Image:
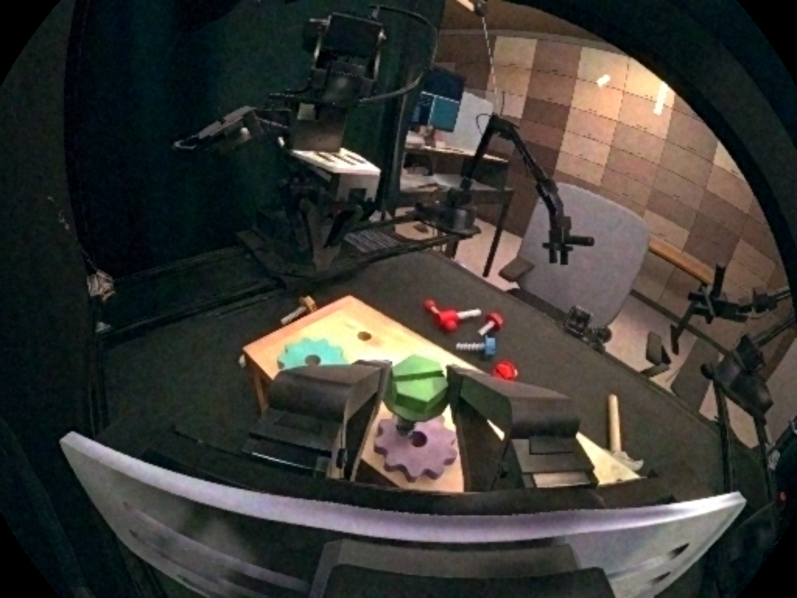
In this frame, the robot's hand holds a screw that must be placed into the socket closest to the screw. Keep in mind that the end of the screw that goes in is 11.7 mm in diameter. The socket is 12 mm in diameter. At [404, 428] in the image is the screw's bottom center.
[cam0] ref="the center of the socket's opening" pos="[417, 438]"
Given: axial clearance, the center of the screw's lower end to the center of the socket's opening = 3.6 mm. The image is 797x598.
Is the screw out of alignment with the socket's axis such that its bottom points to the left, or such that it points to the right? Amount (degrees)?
right, 0.3 degrees

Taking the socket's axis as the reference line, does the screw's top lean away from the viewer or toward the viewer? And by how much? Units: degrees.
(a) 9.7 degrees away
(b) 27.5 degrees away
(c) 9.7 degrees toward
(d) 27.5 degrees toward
c

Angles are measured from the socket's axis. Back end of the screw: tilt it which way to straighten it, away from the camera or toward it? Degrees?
Away from the camera, 9.7°

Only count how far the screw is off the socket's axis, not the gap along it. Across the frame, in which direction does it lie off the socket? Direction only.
left

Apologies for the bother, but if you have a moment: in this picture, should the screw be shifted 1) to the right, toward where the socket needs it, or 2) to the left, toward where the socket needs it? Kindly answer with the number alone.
1

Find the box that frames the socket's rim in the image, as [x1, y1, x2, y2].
[408, 430, 427, 447]

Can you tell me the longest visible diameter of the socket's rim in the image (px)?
19 px

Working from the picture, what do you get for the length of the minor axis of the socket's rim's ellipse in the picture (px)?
16 px

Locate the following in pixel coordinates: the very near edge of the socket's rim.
[415, 446]

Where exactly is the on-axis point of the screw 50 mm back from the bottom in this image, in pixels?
[416, 385]

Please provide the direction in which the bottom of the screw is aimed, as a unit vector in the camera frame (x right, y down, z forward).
[-0.10, 0.75, 0.66]

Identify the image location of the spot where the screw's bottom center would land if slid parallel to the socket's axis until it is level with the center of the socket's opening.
[403, 432]

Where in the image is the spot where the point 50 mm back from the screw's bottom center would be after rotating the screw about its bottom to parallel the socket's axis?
[421, 373]

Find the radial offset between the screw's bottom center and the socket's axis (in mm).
10.0 mm
